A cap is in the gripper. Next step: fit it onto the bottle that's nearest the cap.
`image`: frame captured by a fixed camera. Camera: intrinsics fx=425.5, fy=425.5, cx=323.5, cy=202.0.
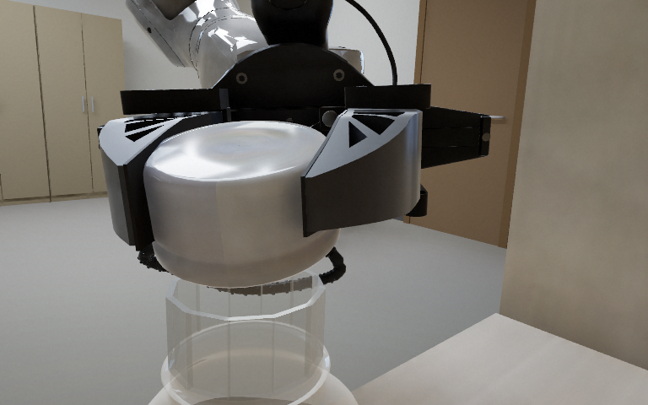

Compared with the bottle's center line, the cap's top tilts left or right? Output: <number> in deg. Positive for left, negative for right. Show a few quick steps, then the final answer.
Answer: Lower end at (250, 232)
20 mm back along its center line: (239, 148)
If it were straight, that would be at (250, 143)
The difference has a component of 10.7 px left
At about 4.8 px/mm, that's 10.7 / 4.8 = 2.2 mm
Its top leans asin(2.2 / 20) = 6° that way, so its lower end points right
Answer: 6

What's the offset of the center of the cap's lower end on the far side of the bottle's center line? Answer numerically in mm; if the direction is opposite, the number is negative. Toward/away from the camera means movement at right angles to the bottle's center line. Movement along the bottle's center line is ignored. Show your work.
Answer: Lower end at (250, 232), bottle at (248, 284)
Gap along the axis ≈ 11.8 mm
Pushed straight on, it lands at (250, 281)
Its miss has a component of 3.1 px to the far side
Scale that way ≈ 1.64 px/mm
Offset = 3.1 / 1.64 = 1.9 mm
Answer: 1.9

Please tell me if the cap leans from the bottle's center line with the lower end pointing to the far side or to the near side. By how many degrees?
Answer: far side, 15 degrees
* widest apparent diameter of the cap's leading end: 186 px
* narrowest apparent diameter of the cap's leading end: 95 px
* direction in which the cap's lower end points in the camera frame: [0.03, 0.89, 0.46]
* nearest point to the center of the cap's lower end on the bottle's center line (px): (248, 234)
